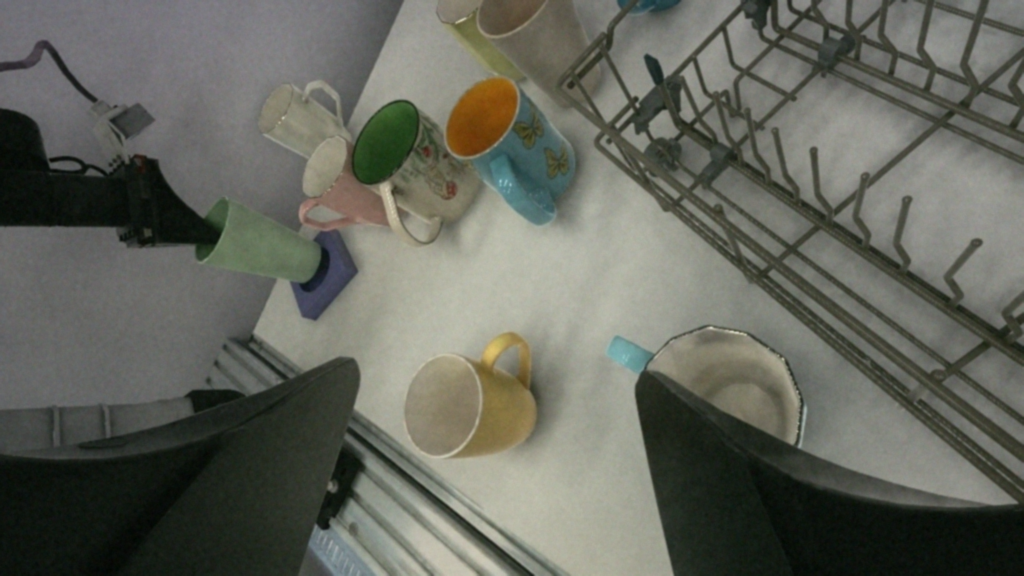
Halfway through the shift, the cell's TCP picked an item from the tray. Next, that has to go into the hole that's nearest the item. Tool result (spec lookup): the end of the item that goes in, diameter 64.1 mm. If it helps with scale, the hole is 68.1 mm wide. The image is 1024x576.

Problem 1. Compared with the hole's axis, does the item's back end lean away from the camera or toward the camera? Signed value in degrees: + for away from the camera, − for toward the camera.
4
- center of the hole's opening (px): (314, 269)
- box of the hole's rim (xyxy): [298, 246, 329, 292]
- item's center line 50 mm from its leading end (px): (275, 250)
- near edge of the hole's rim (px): (326, 274)
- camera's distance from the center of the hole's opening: 72.0 cm
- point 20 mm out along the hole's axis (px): (301, 264)
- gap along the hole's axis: 3.1 mm
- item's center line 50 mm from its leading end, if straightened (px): (276, 250)
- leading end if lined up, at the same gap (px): (312, 268)
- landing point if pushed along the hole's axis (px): (311, 263)
